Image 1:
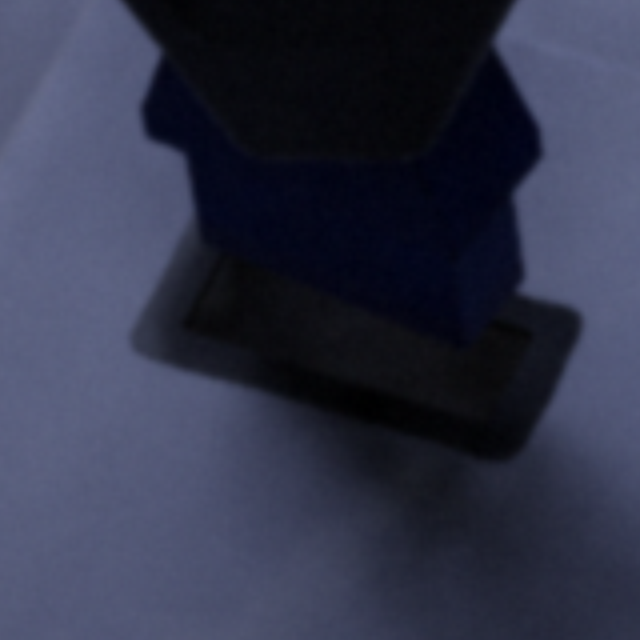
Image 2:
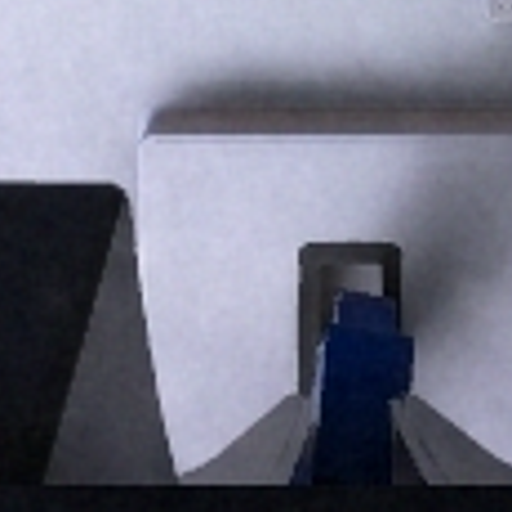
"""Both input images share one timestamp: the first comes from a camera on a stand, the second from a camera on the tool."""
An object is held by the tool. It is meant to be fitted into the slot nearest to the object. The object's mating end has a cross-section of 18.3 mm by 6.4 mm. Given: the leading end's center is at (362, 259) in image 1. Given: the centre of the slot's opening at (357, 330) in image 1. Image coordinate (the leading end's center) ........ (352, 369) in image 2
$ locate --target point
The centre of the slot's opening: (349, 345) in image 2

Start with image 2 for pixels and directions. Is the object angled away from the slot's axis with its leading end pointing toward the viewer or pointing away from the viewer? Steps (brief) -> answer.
If it were straight, the object would be seen about 26° from end-on
It's seen about 31° from end-on
Its tail end leans 31 - 26 = 5° away from the viewer, so its leading end points toward the viewer
Answer: toward
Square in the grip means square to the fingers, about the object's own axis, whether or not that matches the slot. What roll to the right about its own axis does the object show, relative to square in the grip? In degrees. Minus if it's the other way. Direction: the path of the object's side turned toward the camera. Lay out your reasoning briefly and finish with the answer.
Across its leading end, its midline runs from (324, 364) to (380, 374)
Square in the fingers, that would run from (324, 369) to (381, 370)
So it's rolled about 10° to the right
Answer: +10
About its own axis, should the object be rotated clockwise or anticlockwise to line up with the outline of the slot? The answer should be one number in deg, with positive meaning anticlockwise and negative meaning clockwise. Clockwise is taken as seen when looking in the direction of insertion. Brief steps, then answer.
Across its leading end, its midline runs from (324, 364) to (380, 374)
Matched to the slot, that would run from (324, 369) to (381, 370)
So it's rolled about 10° clockwise
Answer: +10
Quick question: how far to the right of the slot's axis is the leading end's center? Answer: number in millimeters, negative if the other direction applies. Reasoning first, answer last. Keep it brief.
Leading end at (352, 369), slot at (349, 345)
Gap along the axis ≈ 7.1 mm
Pushed straight in, it lands at (352, 340)
Its miss has a component of 2.6 px to the right
Scale that way ≈ 8.5 px/mm
Offset = 2.6 / 8.5 = 0.3 mm
Answer: +0.3
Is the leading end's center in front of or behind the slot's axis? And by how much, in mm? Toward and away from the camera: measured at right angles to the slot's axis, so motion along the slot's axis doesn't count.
0.6 mm in front
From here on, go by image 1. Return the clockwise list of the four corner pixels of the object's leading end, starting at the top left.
(261, 168), (526, 277), (466, 352), (199, 241)
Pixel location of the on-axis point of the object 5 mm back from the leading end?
(352, 201)
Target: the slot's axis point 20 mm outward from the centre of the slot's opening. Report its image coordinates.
(348, 107)
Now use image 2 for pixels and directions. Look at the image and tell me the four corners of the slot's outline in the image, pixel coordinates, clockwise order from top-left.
(318, 263), (382, 263), (380, 428), (317, 427)
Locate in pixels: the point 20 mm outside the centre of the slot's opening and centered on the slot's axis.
(350, 436)
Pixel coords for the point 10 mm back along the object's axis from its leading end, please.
(351, 424)
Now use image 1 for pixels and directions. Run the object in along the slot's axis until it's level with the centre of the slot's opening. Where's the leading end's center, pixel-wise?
(365, 337)
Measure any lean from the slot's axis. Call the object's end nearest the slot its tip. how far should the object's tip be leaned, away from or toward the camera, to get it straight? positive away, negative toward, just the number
+3°
